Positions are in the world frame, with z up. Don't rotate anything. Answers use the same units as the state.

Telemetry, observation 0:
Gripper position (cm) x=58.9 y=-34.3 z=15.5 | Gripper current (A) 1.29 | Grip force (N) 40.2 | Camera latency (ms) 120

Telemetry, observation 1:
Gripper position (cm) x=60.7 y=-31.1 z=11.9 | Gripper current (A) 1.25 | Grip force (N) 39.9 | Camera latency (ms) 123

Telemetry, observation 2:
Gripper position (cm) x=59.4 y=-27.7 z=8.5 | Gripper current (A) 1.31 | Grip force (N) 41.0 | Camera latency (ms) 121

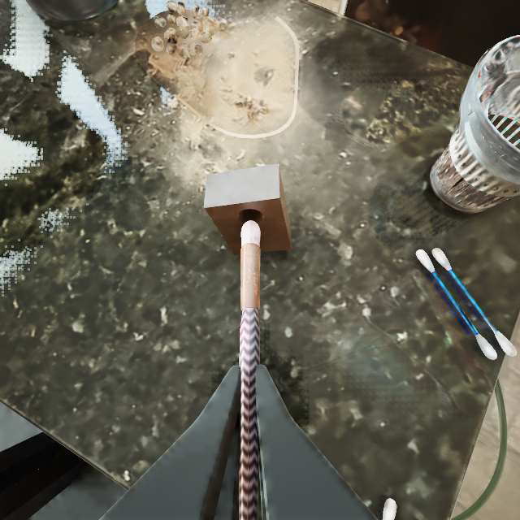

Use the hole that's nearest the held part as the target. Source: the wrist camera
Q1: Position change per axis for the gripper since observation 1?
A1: x=-1.3 y=3.4 z=-3.4

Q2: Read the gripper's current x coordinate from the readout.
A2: 59.4 cm
